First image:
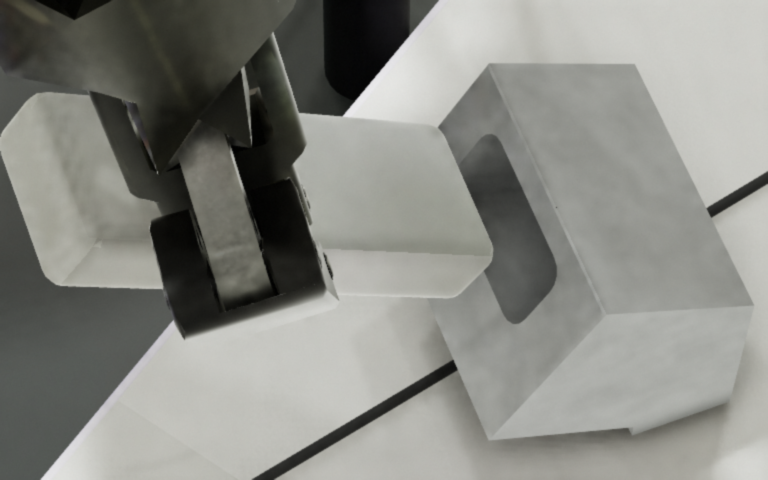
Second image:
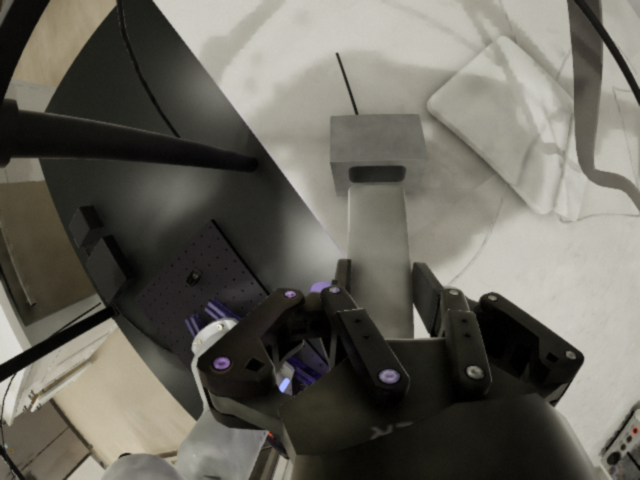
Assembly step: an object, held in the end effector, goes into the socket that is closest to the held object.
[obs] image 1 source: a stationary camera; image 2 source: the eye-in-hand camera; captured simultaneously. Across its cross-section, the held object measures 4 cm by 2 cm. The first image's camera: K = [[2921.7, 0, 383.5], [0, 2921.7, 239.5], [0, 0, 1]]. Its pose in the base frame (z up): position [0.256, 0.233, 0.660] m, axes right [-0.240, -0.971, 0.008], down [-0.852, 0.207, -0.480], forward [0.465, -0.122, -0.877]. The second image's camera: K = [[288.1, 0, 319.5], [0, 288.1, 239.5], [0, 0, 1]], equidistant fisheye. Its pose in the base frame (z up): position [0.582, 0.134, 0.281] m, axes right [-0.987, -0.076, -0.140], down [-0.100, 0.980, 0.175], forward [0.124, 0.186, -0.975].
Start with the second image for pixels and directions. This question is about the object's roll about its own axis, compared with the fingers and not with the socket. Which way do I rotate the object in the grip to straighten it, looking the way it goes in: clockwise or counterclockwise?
clockwise
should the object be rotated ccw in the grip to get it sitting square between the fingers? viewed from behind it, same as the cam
no
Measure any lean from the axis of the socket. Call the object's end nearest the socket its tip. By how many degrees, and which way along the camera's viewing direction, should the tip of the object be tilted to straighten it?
6.1° toward the camera
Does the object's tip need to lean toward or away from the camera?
It needs to lean toward the camera.
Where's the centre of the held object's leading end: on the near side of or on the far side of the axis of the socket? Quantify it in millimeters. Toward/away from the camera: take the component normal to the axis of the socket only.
Near side, 4.8 mm
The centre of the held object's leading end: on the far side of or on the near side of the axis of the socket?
Near side
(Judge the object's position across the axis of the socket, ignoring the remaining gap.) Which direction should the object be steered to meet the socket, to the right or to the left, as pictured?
It should be steered to the right.
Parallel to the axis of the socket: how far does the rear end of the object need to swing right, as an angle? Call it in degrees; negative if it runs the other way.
0.2
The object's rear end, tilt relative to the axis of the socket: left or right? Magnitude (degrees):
Left, 0.2 deg
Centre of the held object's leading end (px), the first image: (451, 211)
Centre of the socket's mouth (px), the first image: (502, 228)
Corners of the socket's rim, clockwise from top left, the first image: (492, 123), (563, 277), (512, 333), (444, 182)
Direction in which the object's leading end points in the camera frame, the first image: [0.76, 0.04, 0.65]
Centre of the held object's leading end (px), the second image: (375, 190)
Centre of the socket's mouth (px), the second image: (377, 174)
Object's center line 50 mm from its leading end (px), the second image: (378, 254)
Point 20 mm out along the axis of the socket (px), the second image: (378, 197)
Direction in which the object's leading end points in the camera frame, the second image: [0.06, -0.90, 0.43]
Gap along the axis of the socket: 16.7 mm
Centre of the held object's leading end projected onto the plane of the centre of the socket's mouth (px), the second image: (374, 171)
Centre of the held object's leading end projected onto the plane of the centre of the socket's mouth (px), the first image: (508, 209)
